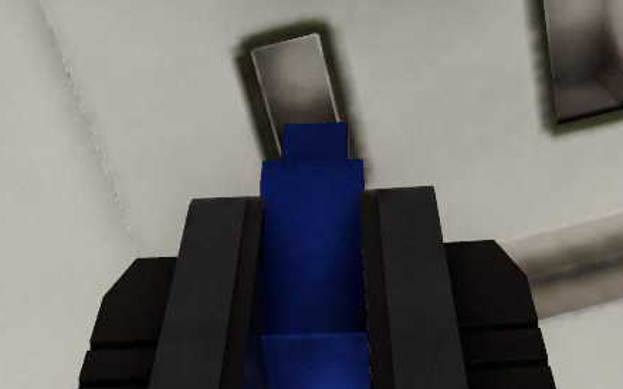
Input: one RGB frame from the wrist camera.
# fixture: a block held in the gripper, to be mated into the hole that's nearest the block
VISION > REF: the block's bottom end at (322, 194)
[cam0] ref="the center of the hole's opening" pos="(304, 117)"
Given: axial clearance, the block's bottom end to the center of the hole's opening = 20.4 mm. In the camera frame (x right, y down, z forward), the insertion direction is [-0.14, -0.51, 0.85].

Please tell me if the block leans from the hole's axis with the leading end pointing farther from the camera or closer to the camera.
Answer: closer
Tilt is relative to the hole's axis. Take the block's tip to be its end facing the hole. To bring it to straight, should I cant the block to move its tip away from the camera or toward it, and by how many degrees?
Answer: Tip away from the camera, 6°
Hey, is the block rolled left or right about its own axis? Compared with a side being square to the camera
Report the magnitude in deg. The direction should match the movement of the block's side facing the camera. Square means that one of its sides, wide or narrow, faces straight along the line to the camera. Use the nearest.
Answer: left, 6 degrees
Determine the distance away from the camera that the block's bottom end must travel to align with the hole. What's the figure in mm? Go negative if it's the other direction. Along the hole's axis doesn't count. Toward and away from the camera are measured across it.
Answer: 0.1
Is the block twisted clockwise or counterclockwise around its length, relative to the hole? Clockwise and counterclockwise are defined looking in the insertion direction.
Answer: clockwise
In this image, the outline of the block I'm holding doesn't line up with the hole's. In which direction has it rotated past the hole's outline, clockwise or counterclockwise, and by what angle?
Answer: Clockwise, 8°.
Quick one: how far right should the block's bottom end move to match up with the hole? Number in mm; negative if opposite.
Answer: 0.2
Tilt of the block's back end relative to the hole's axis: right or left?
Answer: left
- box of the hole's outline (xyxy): [250, 34, 353, 193]
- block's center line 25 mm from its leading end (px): (318, 365)
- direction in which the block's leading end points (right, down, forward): [-0.01, -0.62, 0.79]
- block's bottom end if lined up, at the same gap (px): (324, 194)
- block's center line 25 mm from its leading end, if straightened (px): (357, 334)
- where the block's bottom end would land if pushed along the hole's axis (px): (302, 116)
